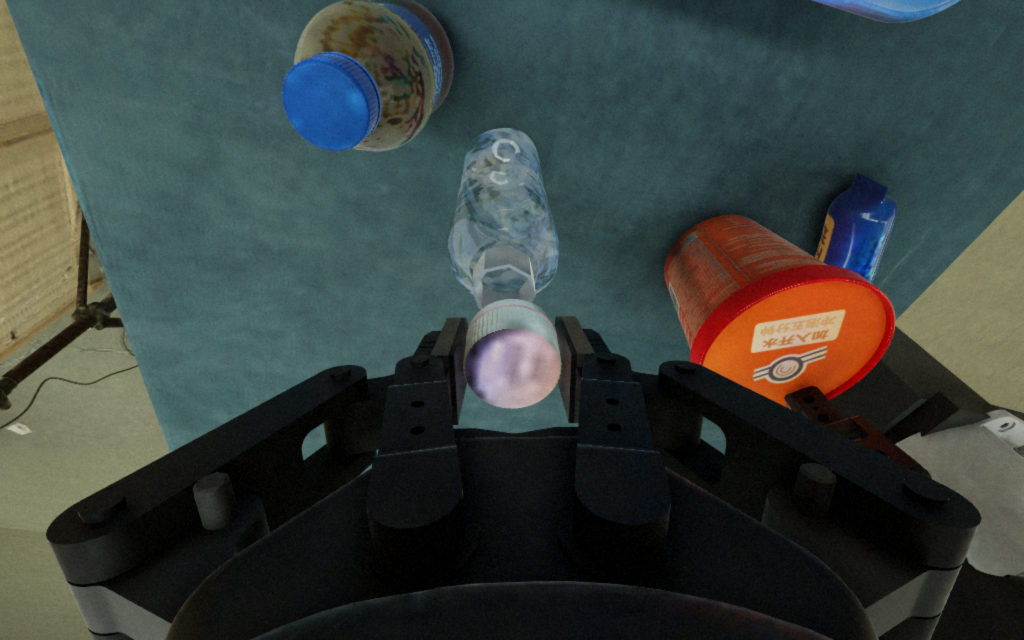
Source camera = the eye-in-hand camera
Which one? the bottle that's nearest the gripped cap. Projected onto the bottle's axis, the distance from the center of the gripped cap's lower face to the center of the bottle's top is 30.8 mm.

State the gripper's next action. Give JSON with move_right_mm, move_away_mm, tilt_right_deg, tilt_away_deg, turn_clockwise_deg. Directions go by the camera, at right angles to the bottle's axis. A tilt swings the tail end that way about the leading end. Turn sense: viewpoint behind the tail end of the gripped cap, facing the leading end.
{"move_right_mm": -2.6, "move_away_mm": -0.1, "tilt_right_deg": 1, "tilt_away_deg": 10, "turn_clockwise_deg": 0}
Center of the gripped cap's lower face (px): [511, 339]
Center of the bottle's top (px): [504, 292]
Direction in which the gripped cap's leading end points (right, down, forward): [-0.01, -0.46, 0.89]
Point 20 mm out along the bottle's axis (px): [504, 321]
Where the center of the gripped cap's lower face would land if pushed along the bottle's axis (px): [510, 292]
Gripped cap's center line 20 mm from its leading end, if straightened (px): [513, 379]
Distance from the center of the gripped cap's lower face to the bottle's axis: 2.6 mm
